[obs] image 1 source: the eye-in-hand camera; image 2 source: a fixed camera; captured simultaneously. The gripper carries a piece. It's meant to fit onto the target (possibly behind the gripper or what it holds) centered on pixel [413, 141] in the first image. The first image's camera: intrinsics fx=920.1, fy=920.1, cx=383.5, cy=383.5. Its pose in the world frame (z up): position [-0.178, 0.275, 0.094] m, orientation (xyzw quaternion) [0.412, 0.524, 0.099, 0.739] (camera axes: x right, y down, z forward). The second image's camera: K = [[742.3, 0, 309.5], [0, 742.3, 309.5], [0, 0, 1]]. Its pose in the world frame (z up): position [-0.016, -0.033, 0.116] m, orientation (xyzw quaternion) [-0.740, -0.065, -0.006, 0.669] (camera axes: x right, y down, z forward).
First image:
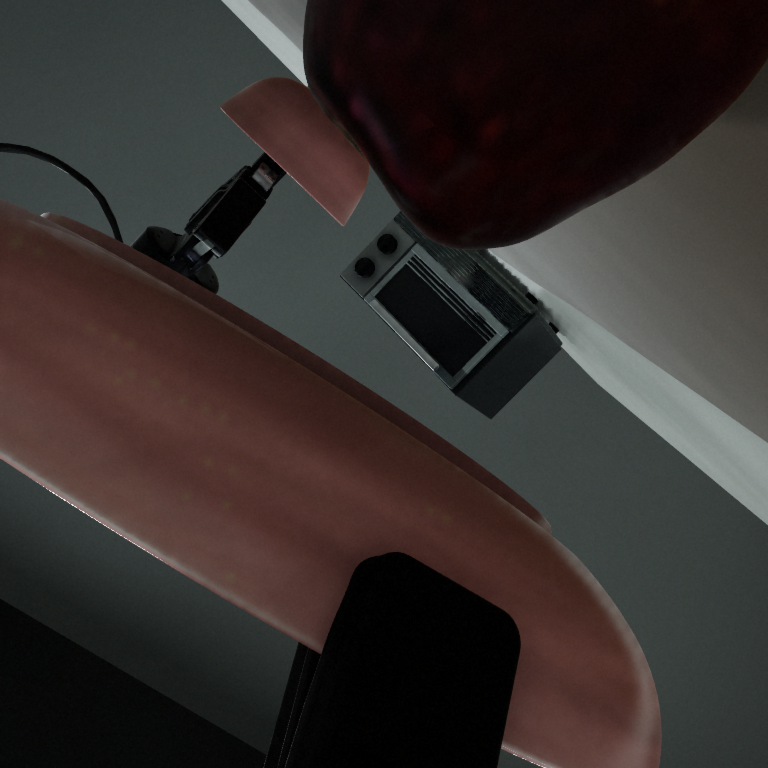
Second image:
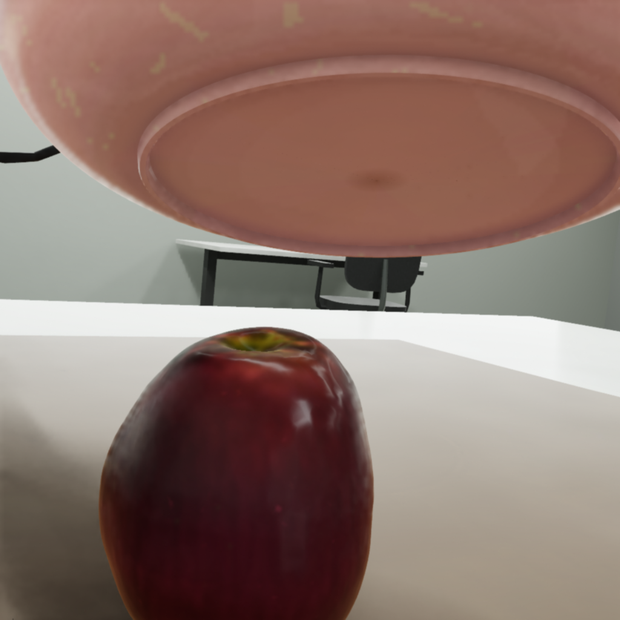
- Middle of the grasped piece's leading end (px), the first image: [300, 381]
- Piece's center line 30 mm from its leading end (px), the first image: [225, 501]
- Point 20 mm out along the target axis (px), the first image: [339, 220]
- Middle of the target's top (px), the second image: [265, 374]
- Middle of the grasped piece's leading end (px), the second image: [376, 193]
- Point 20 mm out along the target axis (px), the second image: [272, 301]
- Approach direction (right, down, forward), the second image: [-0.10, 0.99, 0.11]
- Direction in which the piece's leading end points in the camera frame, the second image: [-0.03, 0.98, -0.21]
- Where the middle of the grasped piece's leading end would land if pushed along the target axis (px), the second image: [356, 383]
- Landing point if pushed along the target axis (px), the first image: [467, 207]

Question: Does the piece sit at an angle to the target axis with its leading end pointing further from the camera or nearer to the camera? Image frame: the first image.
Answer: Further

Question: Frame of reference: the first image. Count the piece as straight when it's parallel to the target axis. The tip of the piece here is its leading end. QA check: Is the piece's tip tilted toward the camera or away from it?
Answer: The tip is tilted 15.0° away from the camera.

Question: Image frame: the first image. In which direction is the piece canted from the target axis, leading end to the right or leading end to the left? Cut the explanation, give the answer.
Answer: Left

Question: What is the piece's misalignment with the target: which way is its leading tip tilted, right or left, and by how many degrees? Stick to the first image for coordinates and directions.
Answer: Left, 10.9 degrees

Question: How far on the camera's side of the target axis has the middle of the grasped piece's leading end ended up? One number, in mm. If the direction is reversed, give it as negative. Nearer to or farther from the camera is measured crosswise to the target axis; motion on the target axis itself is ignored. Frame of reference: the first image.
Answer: -18.2

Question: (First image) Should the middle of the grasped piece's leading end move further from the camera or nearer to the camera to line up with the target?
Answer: Nearer

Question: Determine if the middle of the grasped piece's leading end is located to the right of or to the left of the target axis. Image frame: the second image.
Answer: Right

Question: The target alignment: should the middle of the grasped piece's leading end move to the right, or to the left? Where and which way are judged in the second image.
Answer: Left
